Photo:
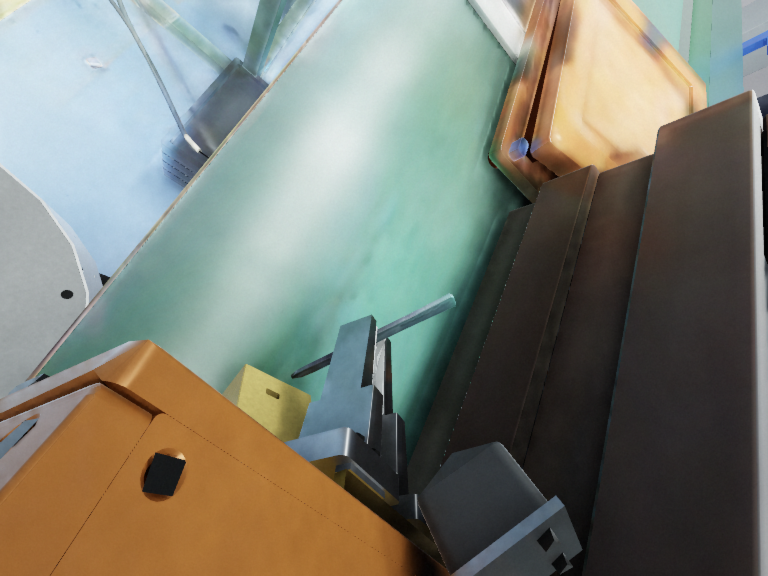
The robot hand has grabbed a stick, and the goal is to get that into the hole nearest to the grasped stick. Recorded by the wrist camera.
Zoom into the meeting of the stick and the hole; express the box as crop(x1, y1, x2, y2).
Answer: crop(240, 290, 360, 410)
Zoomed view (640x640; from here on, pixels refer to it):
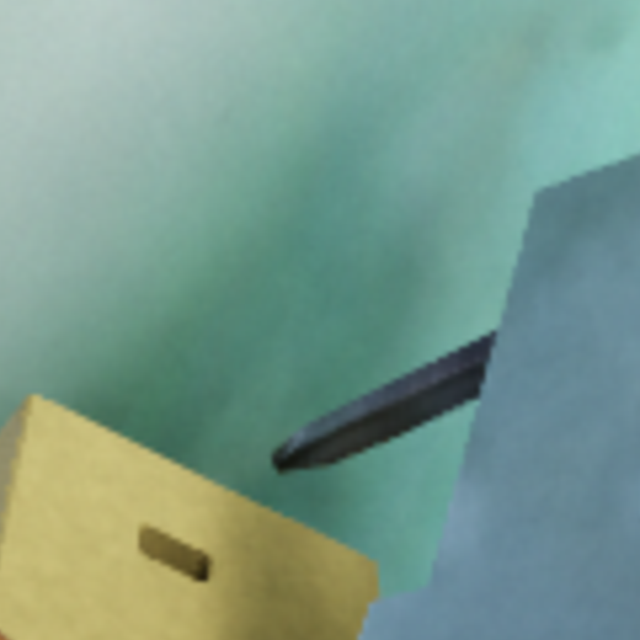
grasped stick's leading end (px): [277, 463]
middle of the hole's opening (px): [175, 553]
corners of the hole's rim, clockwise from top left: [140, 521], [210, 554], [210, 586], [137, 553]
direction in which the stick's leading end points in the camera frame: [-0.89, 0.44, 0.12]
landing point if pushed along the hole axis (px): [221, 534]

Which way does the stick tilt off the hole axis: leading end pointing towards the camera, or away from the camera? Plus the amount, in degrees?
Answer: away, 5°

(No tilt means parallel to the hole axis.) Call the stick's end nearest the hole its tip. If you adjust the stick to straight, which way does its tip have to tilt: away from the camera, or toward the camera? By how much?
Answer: Toward the camera, 5 degrees

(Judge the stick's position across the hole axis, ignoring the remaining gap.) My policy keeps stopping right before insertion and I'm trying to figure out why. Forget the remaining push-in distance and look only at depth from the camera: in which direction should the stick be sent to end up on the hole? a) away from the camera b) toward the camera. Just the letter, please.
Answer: b

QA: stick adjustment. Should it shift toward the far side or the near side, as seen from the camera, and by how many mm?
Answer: Near side, 6.8 mm

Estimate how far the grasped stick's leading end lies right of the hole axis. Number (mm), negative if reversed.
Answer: 2.0

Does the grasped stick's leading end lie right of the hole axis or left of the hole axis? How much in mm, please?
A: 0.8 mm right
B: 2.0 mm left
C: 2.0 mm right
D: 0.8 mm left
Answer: C

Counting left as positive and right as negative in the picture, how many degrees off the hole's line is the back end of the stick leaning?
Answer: -25°

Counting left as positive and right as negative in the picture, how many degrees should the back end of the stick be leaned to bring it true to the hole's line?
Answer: 25°

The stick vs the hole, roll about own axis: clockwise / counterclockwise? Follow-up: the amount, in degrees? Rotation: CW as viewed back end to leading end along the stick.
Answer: Unclear from this view: somewhere between 0° and 39° counterclockwise. I'd look again from closer, or from another side.
